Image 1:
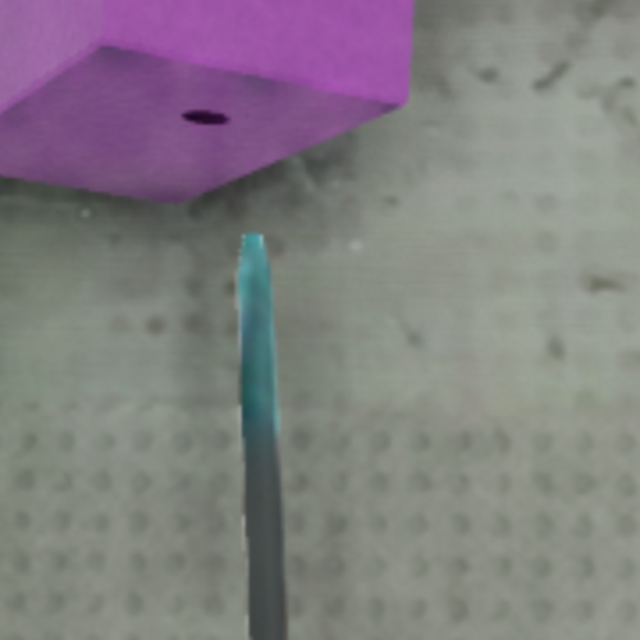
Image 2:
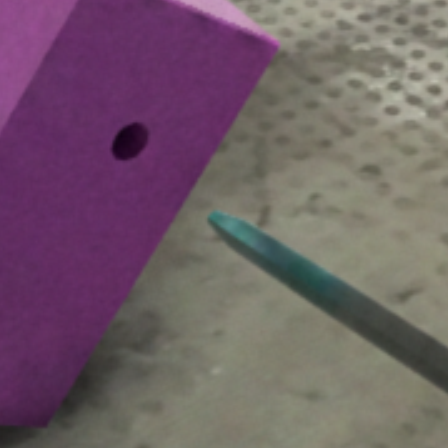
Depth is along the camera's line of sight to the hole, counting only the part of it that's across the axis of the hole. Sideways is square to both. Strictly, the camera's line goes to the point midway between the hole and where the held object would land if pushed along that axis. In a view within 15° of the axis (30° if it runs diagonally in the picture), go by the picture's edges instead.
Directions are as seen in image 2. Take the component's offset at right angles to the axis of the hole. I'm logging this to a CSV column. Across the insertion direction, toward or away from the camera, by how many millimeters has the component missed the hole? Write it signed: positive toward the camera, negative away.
-7.2
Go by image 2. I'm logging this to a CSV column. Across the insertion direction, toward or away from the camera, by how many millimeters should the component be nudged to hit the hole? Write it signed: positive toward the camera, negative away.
7.2
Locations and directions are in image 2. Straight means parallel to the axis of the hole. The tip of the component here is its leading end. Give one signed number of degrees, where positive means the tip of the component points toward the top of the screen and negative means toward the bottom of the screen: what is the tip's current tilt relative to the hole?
-8.8
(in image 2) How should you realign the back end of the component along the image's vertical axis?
Tilt it down
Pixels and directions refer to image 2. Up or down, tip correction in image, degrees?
Up 8.8°
